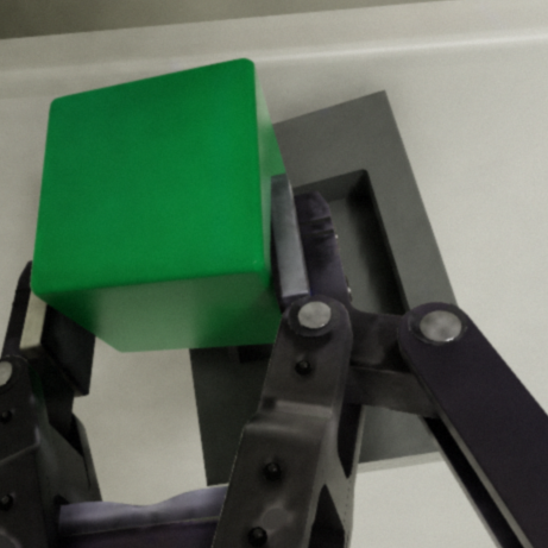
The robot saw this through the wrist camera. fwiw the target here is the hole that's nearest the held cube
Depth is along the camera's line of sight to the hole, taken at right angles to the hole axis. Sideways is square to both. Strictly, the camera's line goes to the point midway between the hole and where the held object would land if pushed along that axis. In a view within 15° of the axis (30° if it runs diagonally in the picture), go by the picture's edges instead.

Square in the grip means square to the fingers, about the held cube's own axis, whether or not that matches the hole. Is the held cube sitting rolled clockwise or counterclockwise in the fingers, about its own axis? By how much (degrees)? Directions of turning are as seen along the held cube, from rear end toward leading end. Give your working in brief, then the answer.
Across its leading end, its midline runs from [122, 271] to [292, 252]
Square in the fingers, that would run from [122, 280] to [291, 243]
So it's rolled about 6° clockwise
=> clockwise, 6 degrees

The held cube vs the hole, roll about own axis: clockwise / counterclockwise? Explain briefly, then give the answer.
Across its leading end, its midline runs from [122, 271] to [292, 252]
Matched to the hole, that would run from [122, 282] to [291, 241]
So it's rolled about 8° clockwise
=> clockwise

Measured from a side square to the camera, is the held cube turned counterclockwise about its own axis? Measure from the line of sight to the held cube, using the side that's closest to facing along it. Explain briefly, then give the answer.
Across its leading end, its midline runs from [122, 271] to [292, 252]
Square to the camera, that would run from [131, 311] to [277, 212]
So it's rolled about 31° clockwise
=> no
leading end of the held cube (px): [203, 262]
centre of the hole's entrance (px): [300, 264]
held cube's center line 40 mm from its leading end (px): [156, 193]
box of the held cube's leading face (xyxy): [117, 171, 298, 355]
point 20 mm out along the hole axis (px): [288, 235]
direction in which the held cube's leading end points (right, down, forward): [0.33, 0.38, 0.87]
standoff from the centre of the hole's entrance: 17.2 mm
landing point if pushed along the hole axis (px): [219, 284]
